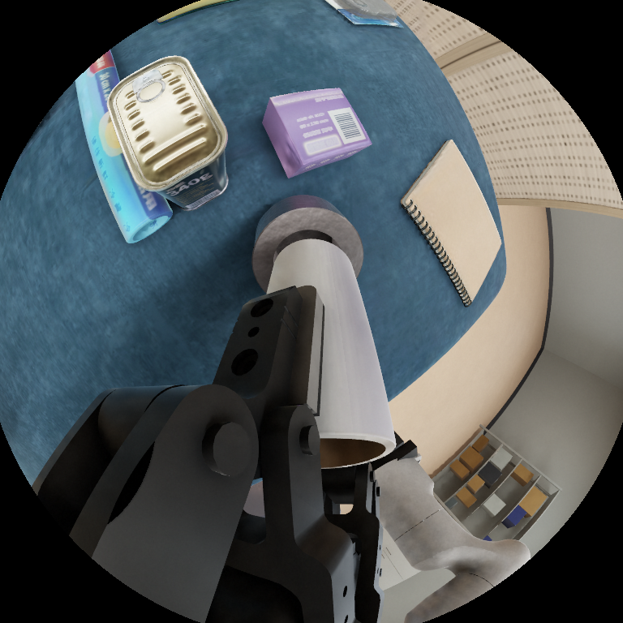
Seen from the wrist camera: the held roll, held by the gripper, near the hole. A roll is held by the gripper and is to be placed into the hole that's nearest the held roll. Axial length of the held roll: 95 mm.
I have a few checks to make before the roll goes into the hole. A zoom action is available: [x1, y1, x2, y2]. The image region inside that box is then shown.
[120, 90, 480, 450]
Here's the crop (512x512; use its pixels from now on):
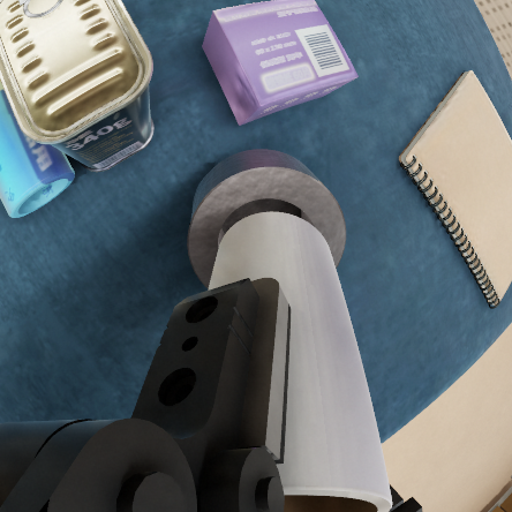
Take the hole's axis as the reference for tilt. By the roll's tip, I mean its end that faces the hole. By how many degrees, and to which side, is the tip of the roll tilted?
7° to the right
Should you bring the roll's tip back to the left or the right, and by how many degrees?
The left, 7°
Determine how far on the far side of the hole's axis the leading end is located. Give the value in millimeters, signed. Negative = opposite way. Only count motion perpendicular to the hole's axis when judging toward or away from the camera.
-7.1
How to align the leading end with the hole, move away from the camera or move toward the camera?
away
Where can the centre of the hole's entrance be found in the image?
(268, 246)
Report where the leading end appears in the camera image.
(275, 265)
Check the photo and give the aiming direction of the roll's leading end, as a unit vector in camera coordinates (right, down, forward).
[-0.01, -0.66, 0.75]
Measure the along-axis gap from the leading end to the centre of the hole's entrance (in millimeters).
29.7
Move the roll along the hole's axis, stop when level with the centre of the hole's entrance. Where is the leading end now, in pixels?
(266, 233)
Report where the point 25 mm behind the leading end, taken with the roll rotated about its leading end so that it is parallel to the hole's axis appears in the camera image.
(285, 303)
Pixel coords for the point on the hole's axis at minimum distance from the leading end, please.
(278, 279)
